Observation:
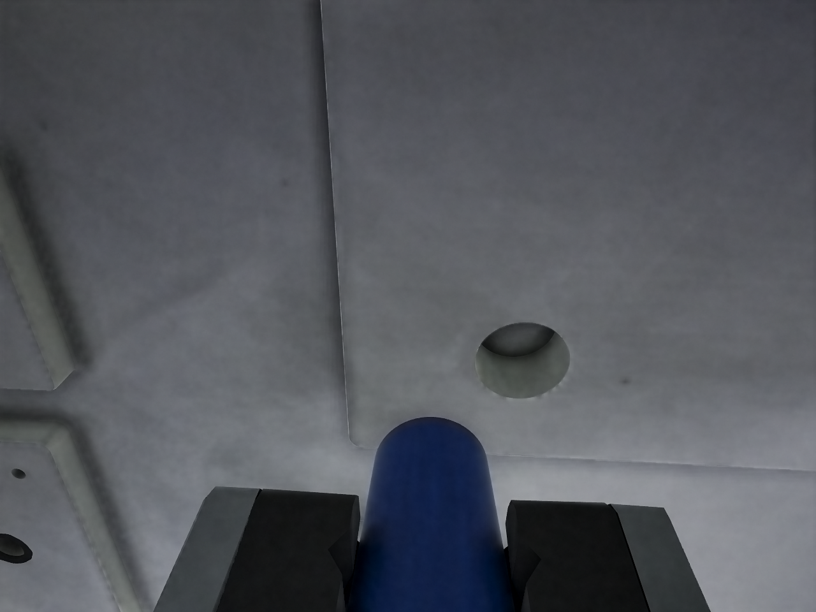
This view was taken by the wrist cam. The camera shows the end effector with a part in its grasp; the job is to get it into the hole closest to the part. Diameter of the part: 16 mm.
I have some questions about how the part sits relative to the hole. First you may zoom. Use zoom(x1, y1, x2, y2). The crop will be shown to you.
zoom(210, 202, 620, 612)
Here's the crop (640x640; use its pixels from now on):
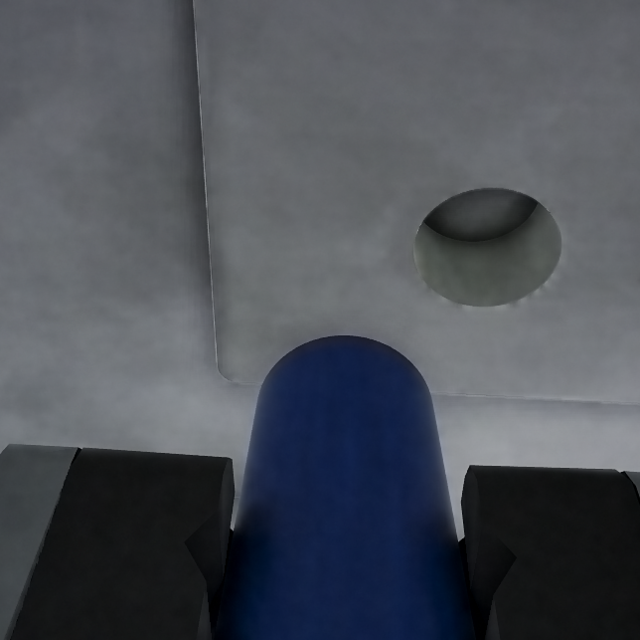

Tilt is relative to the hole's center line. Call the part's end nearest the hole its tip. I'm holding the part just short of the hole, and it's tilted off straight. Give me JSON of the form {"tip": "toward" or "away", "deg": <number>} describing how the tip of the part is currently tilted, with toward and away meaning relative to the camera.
{"tip": "away", "deg": 15.0}

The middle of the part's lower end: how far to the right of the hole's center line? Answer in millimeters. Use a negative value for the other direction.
-15.6

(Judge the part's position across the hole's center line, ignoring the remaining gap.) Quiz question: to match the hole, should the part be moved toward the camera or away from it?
Away from it

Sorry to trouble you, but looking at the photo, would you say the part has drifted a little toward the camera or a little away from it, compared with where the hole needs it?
toward

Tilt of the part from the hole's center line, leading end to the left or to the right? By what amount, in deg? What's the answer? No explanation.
left, 3.2 degrees
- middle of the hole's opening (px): (487, 250)
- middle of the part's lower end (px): (344, 413)
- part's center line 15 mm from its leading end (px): (344, 523)
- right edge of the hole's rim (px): (561, 246)
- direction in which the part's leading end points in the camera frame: [0.04, -0.27, 0.96]
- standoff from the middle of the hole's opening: 26.7 mm
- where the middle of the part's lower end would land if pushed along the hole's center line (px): (351, 240)
